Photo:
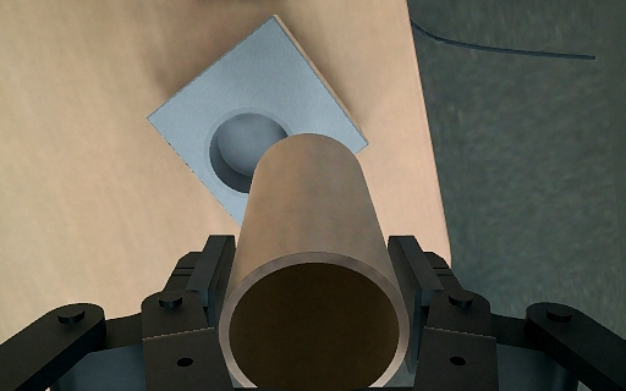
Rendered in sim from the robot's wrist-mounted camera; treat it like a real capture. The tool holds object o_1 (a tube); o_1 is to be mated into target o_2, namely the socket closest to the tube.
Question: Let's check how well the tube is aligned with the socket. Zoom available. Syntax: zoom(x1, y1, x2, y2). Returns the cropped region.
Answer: zoom(120, 21, 490, 391)
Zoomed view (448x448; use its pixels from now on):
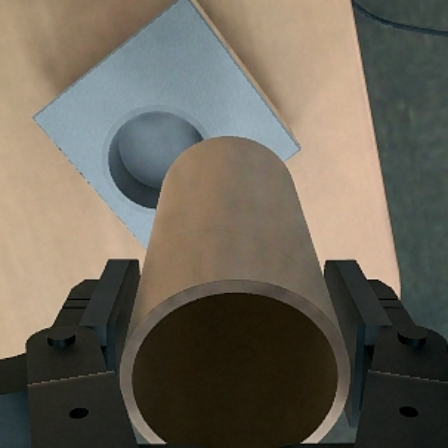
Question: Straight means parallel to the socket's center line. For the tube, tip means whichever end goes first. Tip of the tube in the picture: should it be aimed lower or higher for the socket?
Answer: lower
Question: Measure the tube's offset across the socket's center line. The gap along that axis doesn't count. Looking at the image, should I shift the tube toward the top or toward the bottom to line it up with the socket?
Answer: Shift it toward the bottom of the image.
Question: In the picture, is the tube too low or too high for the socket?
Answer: It's too high in the picture.
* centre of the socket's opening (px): (158, 161)
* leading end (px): (228, 201)
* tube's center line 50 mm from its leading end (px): (230, 270)
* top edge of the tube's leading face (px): (228, 135)
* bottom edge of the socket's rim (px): (160, 209)
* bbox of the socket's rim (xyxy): [108, 111, 208, 209]
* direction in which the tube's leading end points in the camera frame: [-0.02, -0.37, 0.93]
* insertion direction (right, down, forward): [-0.02, -0.31, 0.95]
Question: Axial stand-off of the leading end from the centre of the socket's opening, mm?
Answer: Hard to tell from nearly end-on: probably 75 to 107 mm. A side view would help.
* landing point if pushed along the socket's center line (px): (225, 142)
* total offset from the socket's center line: 32.2 mm
